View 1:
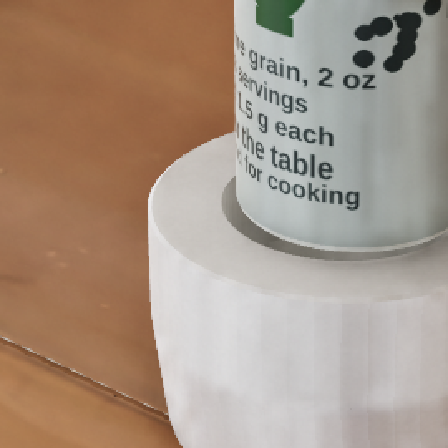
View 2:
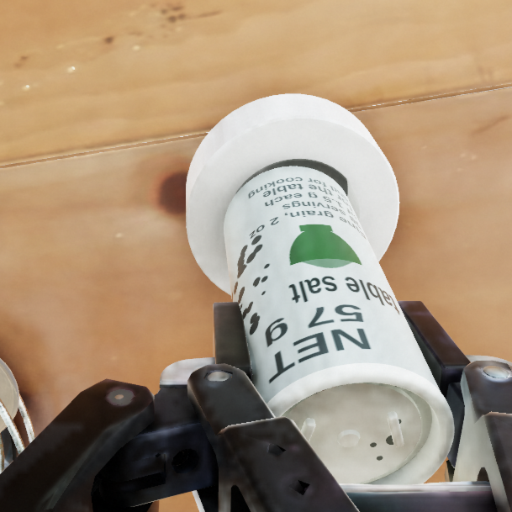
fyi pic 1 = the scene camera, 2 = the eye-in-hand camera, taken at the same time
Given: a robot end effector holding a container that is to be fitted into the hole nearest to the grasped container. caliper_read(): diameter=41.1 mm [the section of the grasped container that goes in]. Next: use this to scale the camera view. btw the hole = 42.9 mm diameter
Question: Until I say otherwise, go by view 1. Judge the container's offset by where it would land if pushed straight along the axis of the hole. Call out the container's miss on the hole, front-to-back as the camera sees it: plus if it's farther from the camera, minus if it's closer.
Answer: -1 mm
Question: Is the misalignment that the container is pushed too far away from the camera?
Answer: No
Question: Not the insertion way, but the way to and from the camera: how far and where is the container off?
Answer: 1 mm too close to the camera
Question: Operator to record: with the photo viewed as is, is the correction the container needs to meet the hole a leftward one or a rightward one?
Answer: Leftward
